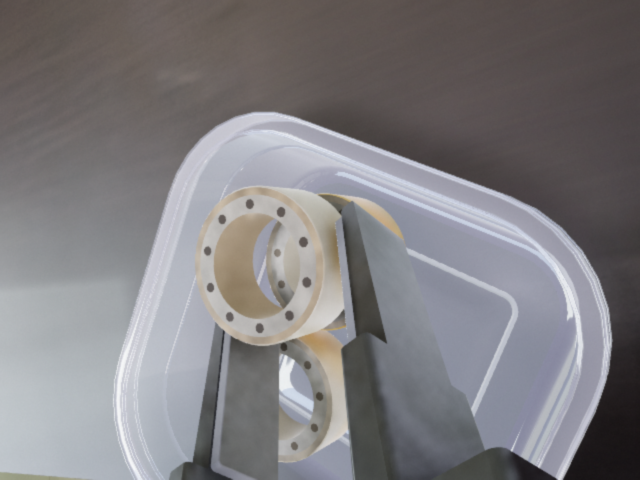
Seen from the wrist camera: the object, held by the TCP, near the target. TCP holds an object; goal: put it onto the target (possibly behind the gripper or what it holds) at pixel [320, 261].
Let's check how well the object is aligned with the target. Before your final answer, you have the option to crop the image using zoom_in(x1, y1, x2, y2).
zoom_in(150, 150, 450, 450)
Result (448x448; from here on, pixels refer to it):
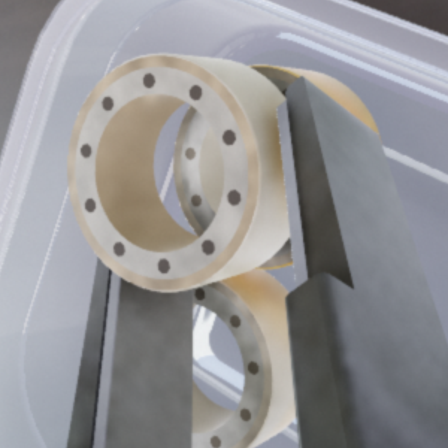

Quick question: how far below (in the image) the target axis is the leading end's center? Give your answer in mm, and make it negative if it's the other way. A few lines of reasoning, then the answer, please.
Leading end at (212, 167), target at (255, 167)
Gap along the axis ≈ 12.8 mm
Pushed straight on, it lands at (247, 165)
Its miss has a component of 2.2 px up in the image
Scale that way ≈ 5.0 px/mm
Offset = 2.2 / 5.0 = 0.4 mm
Final answer: -0.4

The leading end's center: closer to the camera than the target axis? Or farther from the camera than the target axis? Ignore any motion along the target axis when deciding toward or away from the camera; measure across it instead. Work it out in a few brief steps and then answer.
Leading end at (212, 167), target at (255, 167)
Gap along the axis ≈ 12.8 mm
Pushed straight on, it lands at (247, 165)
Its miss has a component of 7.7 px farther from the camera
Scale that way ≈ 4.3 px/mm
Offset = 7.7 / 4.3 = 1.8 mm
Final answer: Farther
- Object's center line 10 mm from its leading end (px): (182, 170)
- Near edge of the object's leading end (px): (309, 161)
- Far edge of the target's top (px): (171, 172)
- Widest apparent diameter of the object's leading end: 218 px
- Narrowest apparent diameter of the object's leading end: 183 px
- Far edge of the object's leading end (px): (126, 173)
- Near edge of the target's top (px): (349, 161)
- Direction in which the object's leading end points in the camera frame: [0.50, -0.02, 0.87]
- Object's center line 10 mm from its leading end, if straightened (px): (181, 169)
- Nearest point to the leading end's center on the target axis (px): (220, 169)
